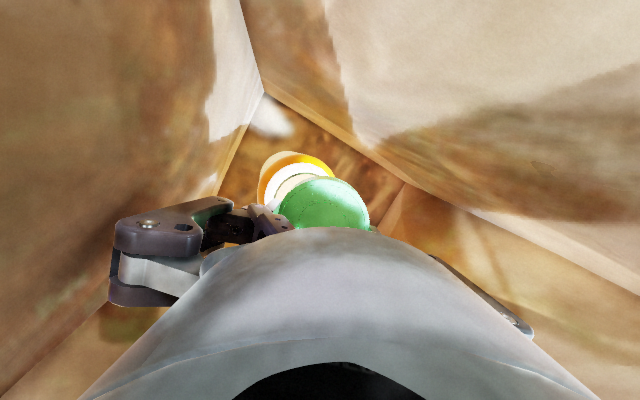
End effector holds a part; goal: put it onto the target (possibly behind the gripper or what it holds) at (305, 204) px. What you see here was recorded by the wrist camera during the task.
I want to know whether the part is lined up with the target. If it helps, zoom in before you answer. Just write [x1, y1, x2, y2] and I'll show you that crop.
[250, 150, 400, 300]
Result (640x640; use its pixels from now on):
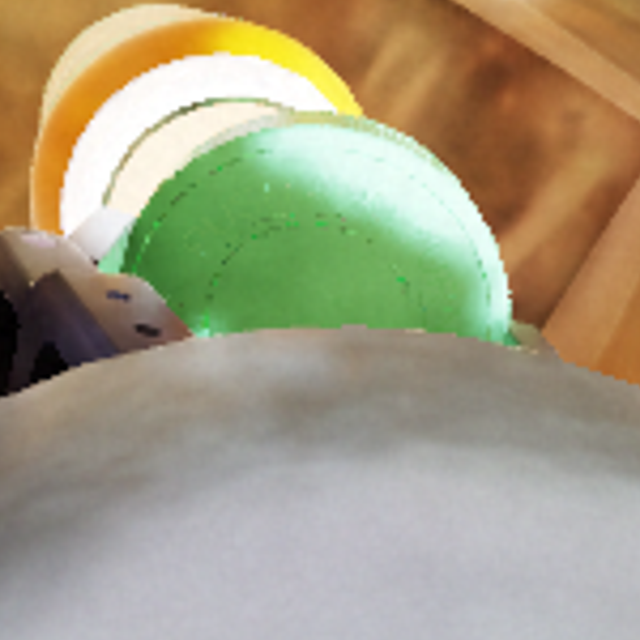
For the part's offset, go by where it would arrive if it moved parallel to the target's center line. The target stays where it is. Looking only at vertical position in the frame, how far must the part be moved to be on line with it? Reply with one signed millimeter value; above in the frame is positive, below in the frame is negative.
+4.2 mm
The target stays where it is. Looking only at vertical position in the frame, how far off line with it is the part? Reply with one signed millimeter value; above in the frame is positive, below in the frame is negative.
-4.2 mm
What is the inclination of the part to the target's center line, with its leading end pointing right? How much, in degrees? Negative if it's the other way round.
14
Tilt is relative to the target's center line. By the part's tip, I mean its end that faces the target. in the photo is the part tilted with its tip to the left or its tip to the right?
right
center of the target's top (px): (236, 232)
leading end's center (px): (308, 291)
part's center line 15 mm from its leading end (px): (308, 319)
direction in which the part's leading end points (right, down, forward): [0.01, -0.24, 0.97]
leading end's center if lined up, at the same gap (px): (264, 273)
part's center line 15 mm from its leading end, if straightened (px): (328, 317)
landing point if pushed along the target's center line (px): (274, 247)
